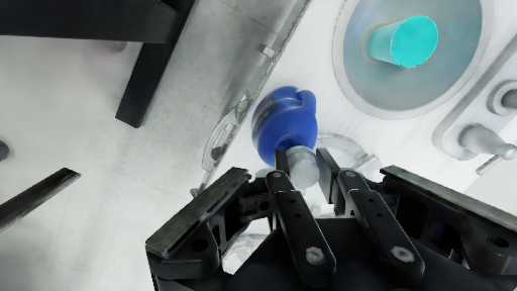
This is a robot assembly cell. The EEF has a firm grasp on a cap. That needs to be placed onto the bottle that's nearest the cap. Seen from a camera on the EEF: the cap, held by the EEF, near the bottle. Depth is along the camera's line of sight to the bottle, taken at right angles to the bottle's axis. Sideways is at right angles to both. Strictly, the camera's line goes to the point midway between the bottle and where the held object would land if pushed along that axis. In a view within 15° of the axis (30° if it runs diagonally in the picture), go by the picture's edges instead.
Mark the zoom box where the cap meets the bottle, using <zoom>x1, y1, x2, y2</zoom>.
<zoom>240, 110, 350, 220</zoom>
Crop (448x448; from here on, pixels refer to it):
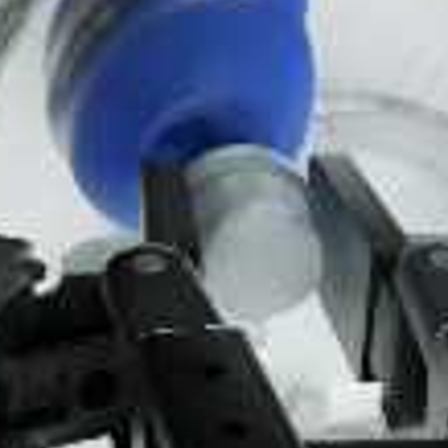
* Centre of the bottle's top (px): (207, 179)
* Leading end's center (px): (239, 208)
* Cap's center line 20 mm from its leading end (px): (259, 255)
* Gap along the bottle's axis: 4.1 mm
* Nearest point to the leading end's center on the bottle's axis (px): (210, 188)
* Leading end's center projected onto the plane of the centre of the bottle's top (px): (235, 198)
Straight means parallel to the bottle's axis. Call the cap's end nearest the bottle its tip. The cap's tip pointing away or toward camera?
away
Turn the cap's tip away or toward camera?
toward
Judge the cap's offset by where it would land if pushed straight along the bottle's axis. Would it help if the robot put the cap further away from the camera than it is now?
No
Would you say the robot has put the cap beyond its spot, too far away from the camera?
Yes
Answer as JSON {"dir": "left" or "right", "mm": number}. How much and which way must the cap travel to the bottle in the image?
{"dir": "left", "mm": 3.3}
